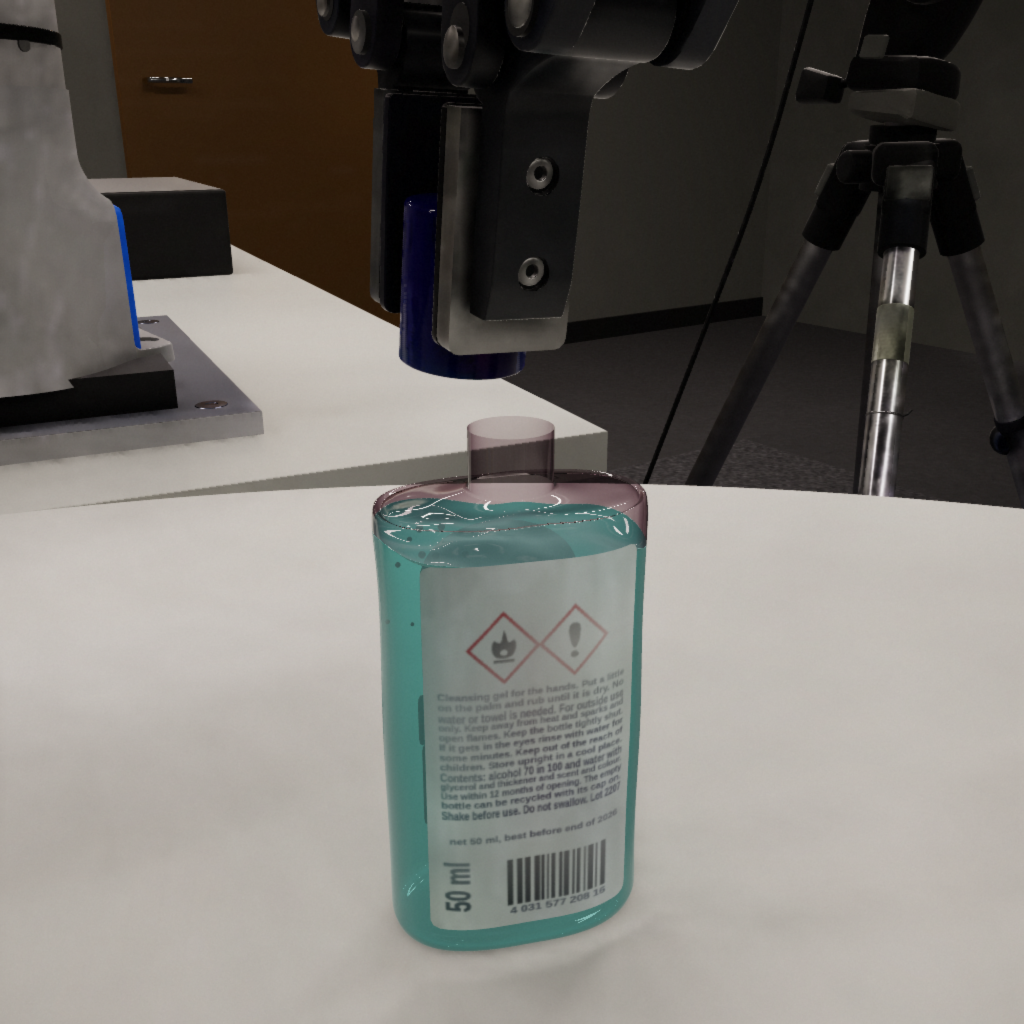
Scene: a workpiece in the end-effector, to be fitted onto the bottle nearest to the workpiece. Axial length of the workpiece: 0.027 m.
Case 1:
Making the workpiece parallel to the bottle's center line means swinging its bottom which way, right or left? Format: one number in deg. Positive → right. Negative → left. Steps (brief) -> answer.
Bottom at (461, 360)
10 mm back along its center line: (466, 304)
If it were straight, that would be at (460, 303)
The difference has a component of 5.9 px right
At about 5.81 px/mm, that's 5.9 / 5.81 = 1.0 mm
Its top leans asin(1.0 / 10) = 6° that way, so its bottom points left
So: 6
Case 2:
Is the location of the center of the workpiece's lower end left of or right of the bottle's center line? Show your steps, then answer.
Bottom at (461, 360), bottle at (512, 485)
Gap along the axis ≈ 20.3 mm
Pushed straight on, it lands at (464, 470)
Its miss has a component of 47.6 px left
Scale that way ≈ 5.6 px/mm
Offset = 47.6 / 5.6 = 8.5 mm
So: Left
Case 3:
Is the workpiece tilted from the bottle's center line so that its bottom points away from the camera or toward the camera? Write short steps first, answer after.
Bottom at (461, 360)
10 mm back along its center line: (466, 304)
If it were straight, that would be at (460, 303)
The difference has a component of 0.8 px toward the camera
At about 0.92 px/mm, that's 0.8 / 0.92 = 0.9 mm
Its top leans asin(0.9 / 10) = 5° that way, so its bottom points away from the camera
So: Away
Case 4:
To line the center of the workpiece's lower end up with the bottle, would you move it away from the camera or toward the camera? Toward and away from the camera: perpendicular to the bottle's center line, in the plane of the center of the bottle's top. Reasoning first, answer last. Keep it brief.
Bottom at (461, 360), bottle at (512, 485)
Gap along the axis ≈ 20.3 mm
Pushed straight on, it lands at (464, 470)
Its miss has a component of 15.9 px away from the camera
Scale that way ≈ 1.75 px/mm
Offset = 15.9 / 1.75 = 9.1 mm
So: Toward
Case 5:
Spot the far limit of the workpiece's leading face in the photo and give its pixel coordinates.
(463, 343)
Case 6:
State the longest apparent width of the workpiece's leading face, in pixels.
126 px
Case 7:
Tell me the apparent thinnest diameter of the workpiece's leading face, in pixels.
37 px
